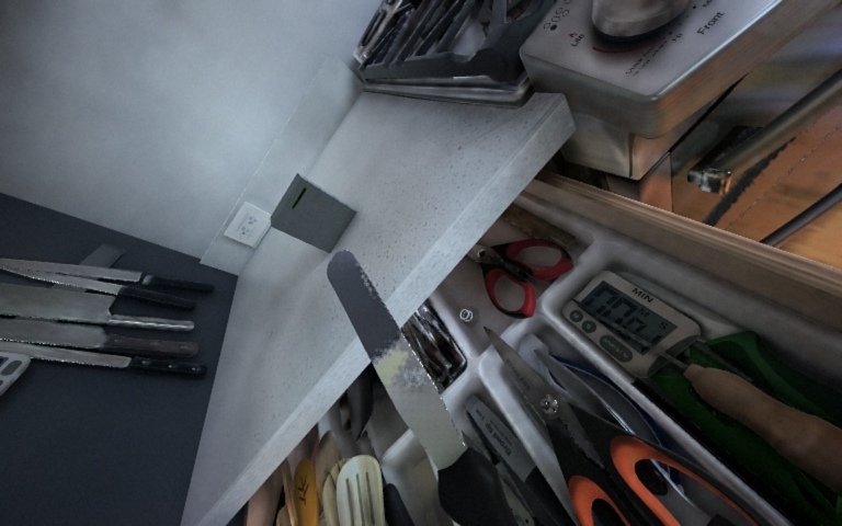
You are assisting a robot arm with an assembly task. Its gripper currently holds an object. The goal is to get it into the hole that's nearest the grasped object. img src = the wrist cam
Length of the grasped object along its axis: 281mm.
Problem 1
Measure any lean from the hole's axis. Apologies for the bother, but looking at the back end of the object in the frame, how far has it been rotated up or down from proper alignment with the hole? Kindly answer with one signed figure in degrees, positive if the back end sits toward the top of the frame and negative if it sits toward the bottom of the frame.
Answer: -26°

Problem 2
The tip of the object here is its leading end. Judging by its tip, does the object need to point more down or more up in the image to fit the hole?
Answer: down

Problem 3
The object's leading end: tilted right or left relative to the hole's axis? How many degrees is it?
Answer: 8° left

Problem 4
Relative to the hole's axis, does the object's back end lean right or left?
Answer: Right

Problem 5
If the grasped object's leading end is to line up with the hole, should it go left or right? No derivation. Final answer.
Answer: Left

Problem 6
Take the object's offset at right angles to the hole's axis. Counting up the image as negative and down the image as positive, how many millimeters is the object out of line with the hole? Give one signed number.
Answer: +4.0 mm
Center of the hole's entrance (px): (299, 198)
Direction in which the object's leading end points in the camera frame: [-0.56, -0.73, 0.40]
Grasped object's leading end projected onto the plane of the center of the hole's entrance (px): (302, 201)
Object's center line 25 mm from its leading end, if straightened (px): (342, 271)
